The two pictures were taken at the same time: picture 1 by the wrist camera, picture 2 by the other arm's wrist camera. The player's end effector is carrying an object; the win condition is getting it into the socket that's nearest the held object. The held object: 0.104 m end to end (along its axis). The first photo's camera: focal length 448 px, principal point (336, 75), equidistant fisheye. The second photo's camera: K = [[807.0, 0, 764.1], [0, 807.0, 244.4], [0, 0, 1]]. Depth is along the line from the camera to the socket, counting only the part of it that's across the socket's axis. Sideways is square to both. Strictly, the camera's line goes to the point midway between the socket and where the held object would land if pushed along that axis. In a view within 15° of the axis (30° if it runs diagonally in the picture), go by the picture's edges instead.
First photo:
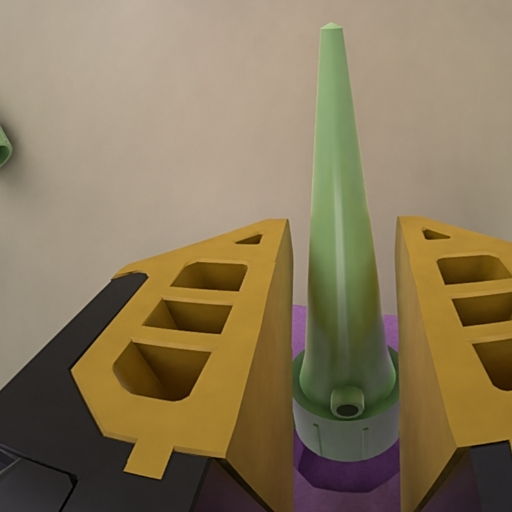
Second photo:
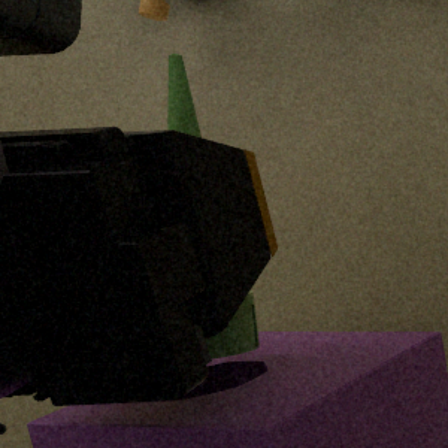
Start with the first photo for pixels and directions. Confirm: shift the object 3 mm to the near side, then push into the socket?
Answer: No. Swing the object's back end 8.2° to the near side, pivoting on its leading end. Then make that move, and guide it straight in.
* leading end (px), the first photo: (349, 418)
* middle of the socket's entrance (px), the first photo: (349, 438)
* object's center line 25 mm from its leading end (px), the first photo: (347, 362)
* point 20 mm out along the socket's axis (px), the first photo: (346, 408)
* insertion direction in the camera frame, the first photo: [0.05, 0.94, 0.33]
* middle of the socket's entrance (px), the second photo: (208, 379)
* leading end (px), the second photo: (209, 353)
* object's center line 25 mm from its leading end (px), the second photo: (201, 282)
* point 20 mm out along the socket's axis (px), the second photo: (196, 324)
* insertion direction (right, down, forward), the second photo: [0.07, 0.97, 0.22]
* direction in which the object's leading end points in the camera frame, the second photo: [0.06, 1.00, 0.07]
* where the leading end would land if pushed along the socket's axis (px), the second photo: (215, 376)
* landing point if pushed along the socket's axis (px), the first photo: (350, 430)
